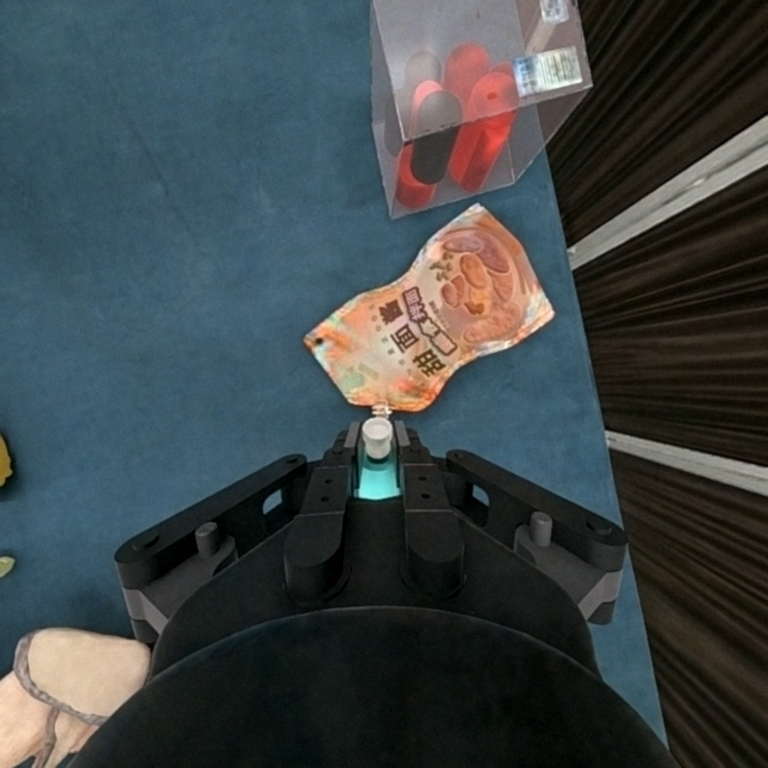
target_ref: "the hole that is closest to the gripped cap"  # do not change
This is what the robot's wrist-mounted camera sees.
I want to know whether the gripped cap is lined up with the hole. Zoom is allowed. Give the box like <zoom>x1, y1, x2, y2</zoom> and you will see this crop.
<zoom>340, 390, 440, 490</zoom>
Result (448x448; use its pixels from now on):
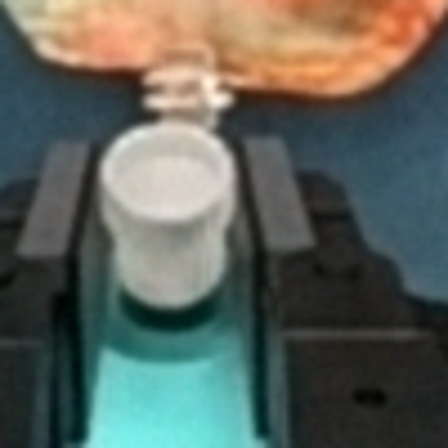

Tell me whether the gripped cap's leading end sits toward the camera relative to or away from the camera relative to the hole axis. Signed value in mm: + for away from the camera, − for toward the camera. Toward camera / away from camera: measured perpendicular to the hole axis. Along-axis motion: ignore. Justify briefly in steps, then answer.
Leading end at x=170, y=263, hole at x=171, y=296
Gap along the axis ≈ 8.3 mm
Pushed straight in, it lands at x=171, y=311
Its miss has a component of 14.9 px toward the camera
Scale that way ≈ 4.78 px/mm
Offset = 14.9 / 4.78 = 3.1 mm
Answer: -3.1

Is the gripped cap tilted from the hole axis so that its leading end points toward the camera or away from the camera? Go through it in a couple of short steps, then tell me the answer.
If it were straight, the gripped cap would be seen about 51° from end-on
It's seen about 38° from end-on
Its tail end leans 51 - 38 = 13° toward the camera, so its leading end points away from the camera
Answer: away

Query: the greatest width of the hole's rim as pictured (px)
107 px

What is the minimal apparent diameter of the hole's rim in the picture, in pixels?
72 px

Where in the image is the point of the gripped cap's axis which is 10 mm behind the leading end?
x=168, y=216

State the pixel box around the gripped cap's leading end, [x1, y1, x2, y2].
[117, 222, 223, 308]

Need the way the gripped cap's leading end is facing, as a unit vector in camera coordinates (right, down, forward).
[0.01, 0.78, 0.62]

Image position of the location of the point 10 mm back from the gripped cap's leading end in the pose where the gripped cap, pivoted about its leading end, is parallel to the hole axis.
x=168, y=204
